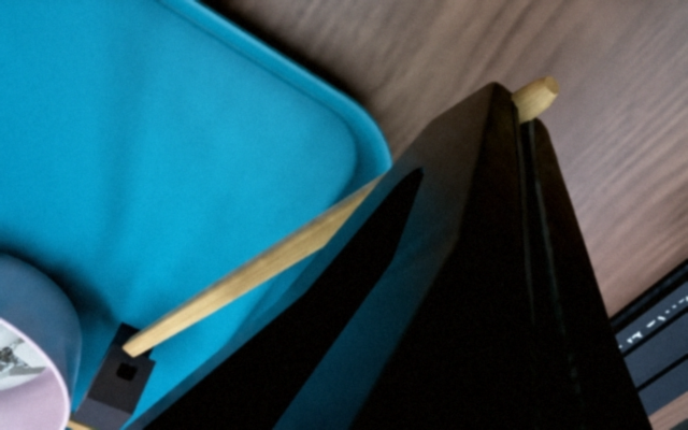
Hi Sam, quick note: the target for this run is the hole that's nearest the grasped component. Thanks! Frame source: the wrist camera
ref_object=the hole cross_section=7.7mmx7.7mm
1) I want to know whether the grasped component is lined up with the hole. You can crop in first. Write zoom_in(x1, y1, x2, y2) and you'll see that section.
zoom_in(60, 290, 170, 400)
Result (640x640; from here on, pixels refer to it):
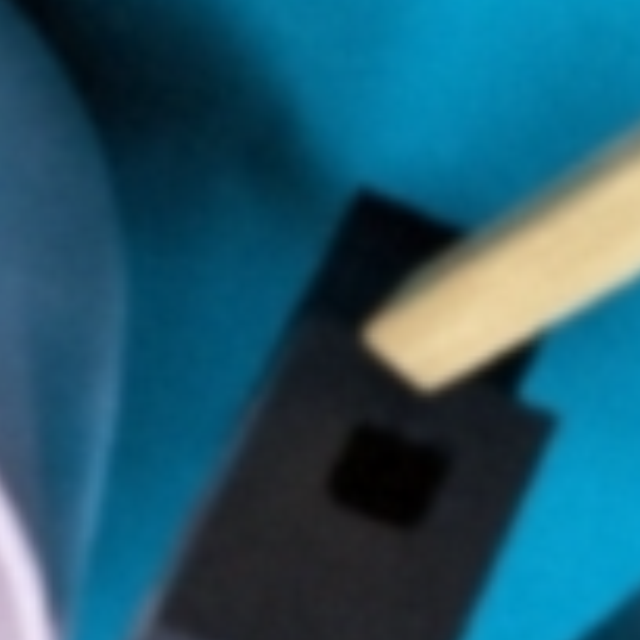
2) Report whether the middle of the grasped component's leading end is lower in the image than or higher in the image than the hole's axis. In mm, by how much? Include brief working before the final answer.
Leading end at (423, 330), hole at (391, 469)
Gap along the axis ≈ 6.5 mm
Pushed straight in, it lands at (403, 358)
Its miss has a component of 111.8 px toward the top of the picture
Scale that way ≈ 12.84 px/mm
Offset = 111.8 / 12.84 = 8.7 mm
Final answer: Higher, 8.7 mm
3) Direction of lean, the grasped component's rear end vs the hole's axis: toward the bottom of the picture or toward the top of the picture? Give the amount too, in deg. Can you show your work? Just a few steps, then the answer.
Leading end at (423, 330)
50 mm back along its center line: (586, 229)
If it were straight, that would be at (603, 77)
The difference has a component of 145.6 px toward the bottom of the picture
At about 14.42 px/mm, that's 145.6 / 14.42 = 10.1 mm
Its rear end leans asin(10.1 / 50) = 12° that way, so its leading end points toward the top of the picture
Final answer: Down, 12 deg
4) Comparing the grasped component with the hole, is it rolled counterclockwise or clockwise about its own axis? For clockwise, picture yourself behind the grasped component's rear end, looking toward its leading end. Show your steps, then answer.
Across its leading end, its midline runs from (387, 301) to (459, 359)
Matched to the hole, that would run from (380, 311) to (466, 349)
So it's rolled about 15° clockwise
Final answer: Clockwise
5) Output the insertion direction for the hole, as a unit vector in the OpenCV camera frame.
[-0.49, 0.49, 0.72]
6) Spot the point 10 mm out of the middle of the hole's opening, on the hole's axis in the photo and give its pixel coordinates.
(422, 428)
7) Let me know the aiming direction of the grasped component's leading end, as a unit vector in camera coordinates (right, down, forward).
[-0.50, 0.31, 0.81]
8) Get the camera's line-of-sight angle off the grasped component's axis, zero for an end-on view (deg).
13 deg
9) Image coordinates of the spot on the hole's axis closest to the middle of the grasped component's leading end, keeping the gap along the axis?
(411, 443)
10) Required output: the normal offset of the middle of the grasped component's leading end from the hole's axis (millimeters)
8.7 mm
